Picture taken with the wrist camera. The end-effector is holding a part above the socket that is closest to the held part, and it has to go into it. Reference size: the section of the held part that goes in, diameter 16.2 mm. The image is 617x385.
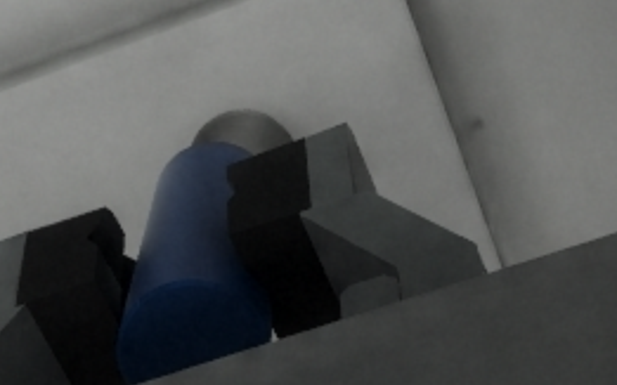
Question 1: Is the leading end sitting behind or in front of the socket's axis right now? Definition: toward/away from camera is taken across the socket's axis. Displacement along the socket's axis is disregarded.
in front
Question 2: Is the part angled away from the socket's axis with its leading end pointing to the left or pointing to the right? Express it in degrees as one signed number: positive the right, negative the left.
0
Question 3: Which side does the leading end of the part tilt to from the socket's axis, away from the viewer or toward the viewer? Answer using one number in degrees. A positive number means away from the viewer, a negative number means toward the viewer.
-1
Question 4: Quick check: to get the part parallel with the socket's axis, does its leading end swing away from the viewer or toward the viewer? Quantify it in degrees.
away, 1°
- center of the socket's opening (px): [243, 162]
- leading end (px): [215, 198]
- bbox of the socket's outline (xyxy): [189, 110, 297, 214]
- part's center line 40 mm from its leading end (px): [197, 317]
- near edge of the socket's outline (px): [250, 110]
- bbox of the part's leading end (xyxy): [155, 140, 276, 254]
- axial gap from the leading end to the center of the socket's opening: 35.0 mm
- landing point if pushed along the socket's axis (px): [226, 129]
